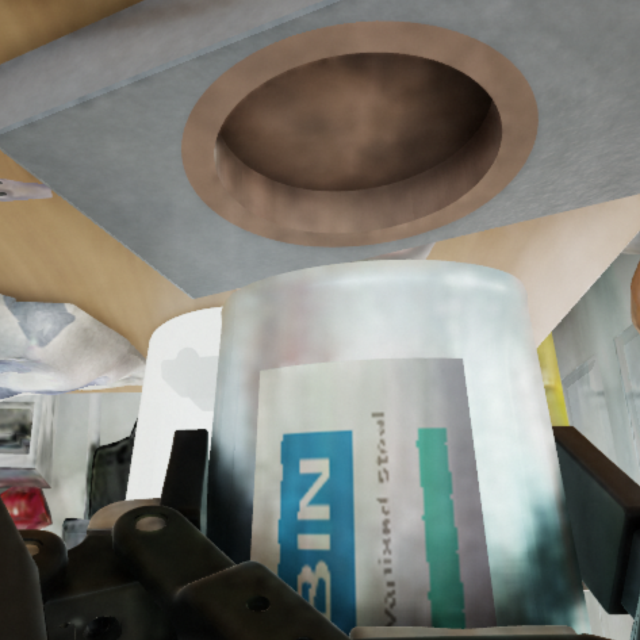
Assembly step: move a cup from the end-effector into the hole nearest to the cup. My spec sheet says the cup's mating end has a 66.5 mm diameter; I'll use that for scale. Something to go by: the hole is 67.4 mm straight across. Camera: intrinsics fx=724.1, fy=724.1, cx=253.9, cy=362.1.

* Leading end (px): (369, 305)
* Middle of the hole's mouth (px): (355, 159)
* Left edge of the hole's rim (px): (217, 174)
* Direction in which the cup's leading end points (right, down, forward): [-0.02, -0.98, 0.18]
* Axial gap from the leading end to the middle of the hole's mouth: 39.5 mm
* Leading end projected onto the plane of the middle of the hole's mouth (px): (359, 156)
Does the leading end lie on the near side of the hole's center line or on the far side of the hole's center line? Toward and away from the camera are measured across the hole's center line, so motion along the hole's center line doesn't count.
Near side
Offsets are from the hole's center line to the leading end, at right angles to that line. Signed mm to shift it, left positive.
1.0 mm
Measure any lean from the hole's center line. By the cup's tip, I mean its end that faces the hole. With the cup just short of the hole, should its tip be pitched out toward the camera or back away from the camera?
Back away from the camera
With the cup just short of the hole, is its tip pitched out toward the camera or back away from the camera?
Out toward the camera
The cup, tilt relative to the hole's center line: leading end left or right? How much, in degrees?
1° right
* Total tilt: 11°
